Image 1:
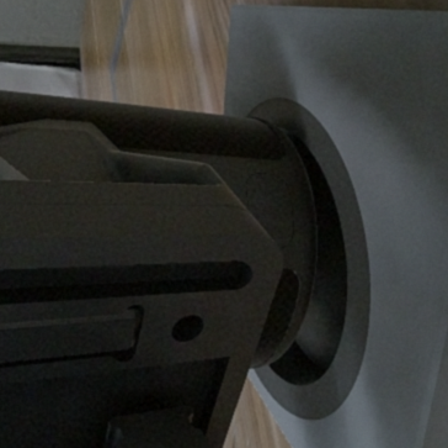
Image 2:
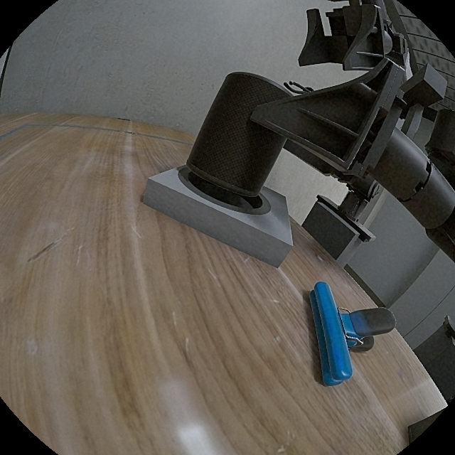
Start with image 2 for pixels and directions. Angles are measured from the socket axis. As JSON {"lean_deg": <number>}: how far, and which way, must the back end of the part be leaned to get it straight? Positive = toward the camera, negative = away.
{"lean_deg": 6}
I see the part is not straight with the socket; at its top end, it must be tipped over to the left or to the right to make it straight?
It must be tipped to the left.
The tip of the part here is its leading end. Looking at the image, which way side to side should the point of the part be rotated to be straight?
Right
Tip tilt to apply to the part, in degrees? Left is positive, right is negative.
-2°
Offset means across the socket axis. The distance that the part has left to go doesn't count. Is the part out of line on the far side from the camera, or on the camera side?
On the far side from the camera, 3 mm.
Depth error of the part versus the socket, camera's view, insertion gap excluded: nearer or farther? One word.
farther
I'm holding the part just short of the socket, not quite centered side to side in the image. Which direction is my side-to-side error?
Leftward.
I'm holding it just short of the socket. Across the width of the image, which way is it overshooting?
To the left.
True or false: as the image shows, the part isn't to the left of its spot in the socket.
False
